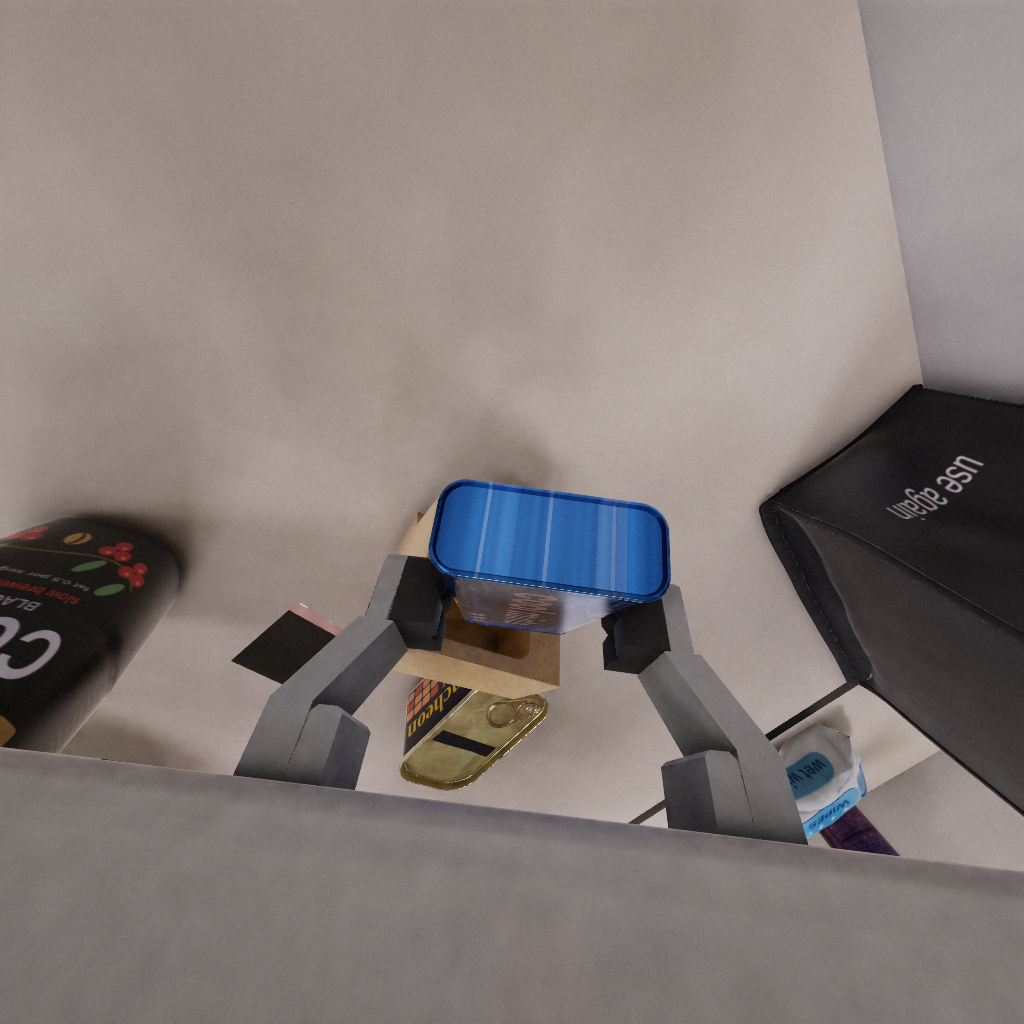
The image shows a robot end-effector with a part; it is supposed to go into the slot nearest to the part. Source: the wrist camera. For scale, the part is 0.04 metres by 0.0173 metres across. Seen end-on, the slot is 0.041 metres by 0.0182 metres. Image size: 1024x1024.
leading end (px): (517, 604)
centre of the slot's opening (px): (487, 626)
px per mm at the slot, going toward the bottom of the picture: 2.6
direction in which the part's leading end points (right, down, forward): [-0.06, 0.37, 0.93]
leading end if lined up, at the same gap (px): (517, 609)
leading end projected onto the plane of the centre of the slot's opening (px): (487, 621)
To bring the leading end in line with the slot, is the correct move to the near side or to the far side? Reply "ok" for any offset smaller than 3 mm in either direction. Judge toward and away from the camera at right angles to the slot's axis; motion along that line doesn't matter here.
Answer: ok
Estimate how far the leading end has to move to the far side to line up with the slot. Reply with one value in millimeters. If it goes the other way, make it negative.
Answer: -1.0
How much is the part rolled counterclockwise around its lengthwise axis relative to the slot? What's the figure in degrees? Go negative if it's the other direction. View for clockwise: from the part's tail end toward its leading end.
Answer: 2.9
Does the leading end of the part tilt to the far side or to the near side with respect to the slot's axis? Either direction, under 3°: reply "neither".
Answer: far side
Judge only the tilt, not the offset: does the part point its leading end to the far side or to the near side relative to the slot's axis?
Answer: far side
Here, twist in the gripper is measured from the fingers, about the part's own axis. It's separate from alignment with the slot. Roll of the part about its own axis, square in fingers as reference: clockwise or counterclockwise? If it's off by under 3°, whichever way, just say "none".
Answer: none
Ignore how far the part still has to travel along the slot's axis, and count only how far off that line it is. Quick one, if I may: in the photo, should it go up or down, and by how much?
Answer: Down, 1.6 mm
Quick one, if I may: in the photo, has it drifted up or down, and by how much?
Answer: Up, 1.6 mm
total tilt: 31.0°
